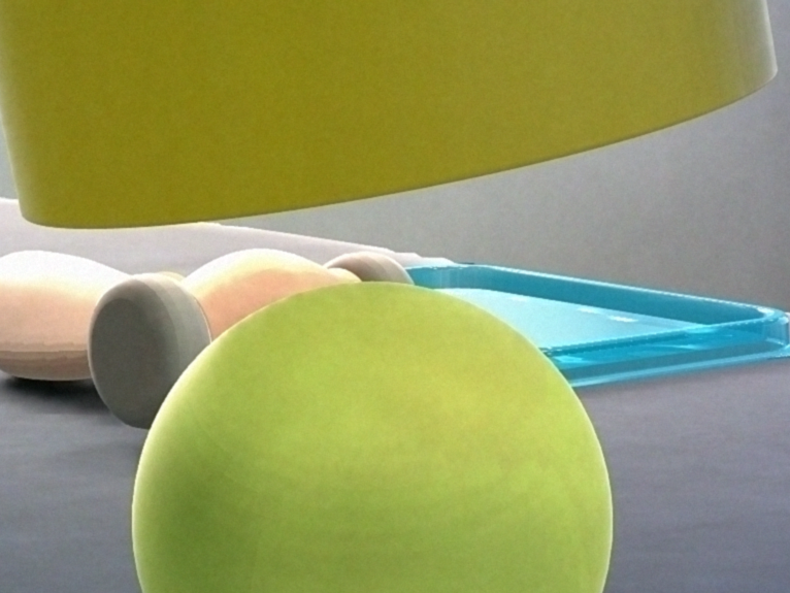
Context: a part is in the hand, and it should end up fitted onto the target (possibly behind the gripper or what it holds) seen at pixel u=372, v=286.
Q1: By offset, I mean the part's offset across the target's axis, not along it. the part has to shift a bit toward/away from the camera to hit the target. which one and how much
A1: toward, 6.3 mm
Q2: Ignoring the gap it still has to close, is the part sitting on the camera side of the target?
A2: No
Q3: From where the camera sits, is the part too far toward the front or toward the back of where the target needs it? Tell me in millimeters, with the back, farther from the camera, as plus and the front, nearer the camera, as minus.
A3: +6.3 mm
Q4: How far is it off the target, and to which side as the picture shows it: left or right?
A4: 3.0 mm to the right
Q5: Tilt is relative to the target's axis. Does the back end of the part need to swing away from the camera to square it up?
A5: Yes
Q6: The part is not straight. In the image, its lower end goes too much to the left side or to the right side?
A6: right
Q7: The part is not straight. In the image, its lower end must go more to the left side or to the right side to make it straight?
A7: left
